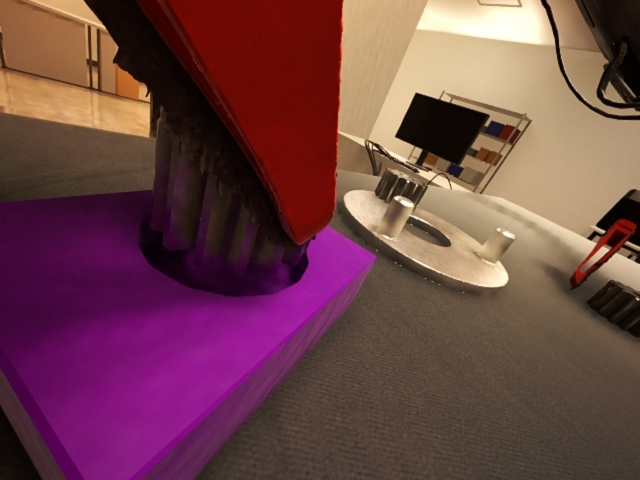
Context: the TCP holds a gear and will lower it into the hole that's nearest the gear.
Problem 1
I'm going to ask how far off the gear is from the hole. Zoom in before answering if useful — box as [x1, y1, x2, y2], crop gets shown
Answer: [60, 140, 380, 460]
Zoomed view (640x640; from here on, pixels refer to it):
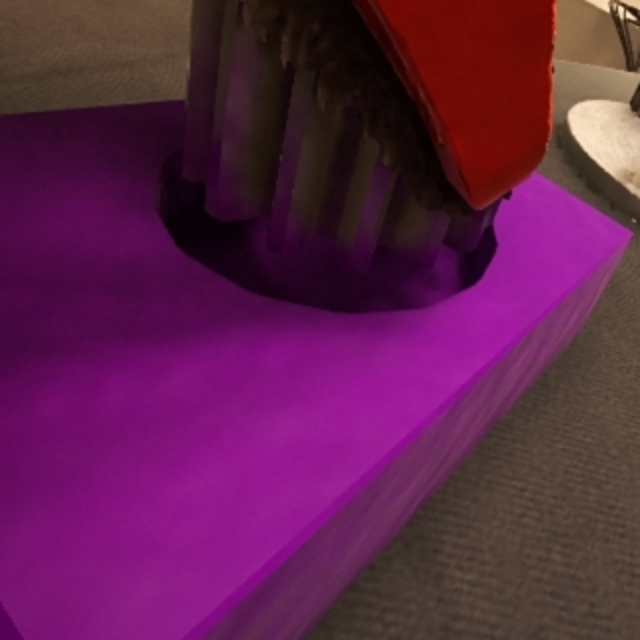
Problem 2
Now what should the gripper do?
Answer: Move the gear 2.2 mm towards the camera. Then guide it straight in.
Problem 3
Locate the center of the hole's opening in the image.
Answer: [346, 198]
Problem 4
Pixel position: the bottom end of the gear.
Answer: [353, 177]
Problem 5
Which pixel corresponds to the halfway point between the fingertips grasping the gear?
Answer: [375, 111]
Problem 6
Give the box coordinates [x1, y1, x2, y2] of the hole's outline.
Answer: [151, 122, 497, 313]
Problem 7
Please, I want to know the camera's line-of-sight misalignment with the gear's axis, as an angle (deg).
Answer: 59.8
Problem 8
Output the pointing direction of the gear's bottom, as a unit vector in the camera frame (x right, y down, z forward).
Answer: [-0.35, 0.82, 0.45]
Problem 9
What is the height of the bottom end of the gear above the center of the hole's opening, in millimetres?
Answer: 2.5
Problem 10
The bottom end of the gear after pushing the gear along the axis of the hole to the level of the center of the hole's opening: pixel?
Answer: [349, 191]
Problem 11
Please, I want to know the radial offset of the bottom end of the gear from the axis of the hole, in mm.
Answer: 2.2
